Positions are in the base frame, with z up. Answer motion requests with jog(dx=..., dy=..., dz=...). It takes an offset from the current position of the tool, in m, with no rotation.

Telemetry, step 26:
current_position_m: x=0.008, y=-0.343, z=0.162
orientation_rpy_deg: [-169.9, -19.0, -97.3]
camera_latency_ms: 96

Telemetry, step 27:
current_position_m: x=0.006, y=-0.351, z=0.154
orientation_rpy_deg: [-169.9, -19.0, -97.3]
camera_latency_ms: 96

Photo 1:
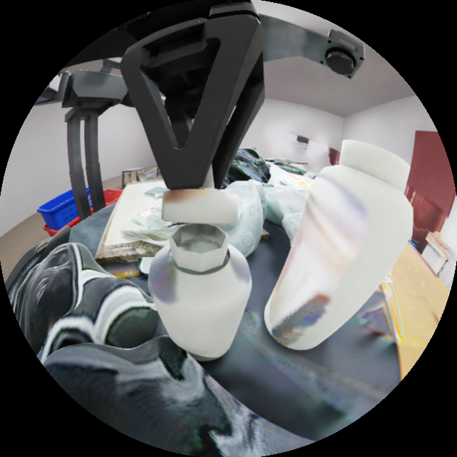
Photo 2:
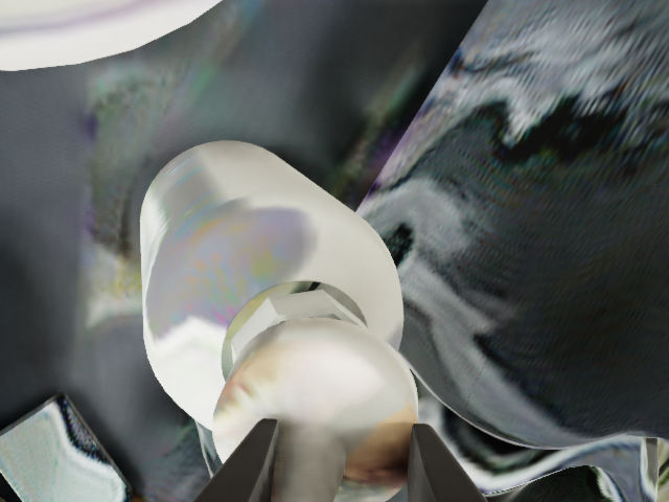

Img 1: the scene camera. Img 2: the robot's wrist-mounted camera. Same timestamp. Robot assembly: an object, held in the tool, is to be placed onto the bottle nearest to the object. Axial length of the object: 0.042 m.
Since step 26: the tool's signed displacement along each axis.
x=-0.002, y=-0.008, z=-0.008
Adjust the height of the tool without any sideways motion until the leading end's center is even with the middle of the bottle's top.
jog(dx=0.000, dy=0.000, dz=-0.009)
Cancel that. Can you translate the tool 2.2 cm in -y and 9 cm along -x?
jog(dx=-0.090, dy=-0.022, dz=0.000)
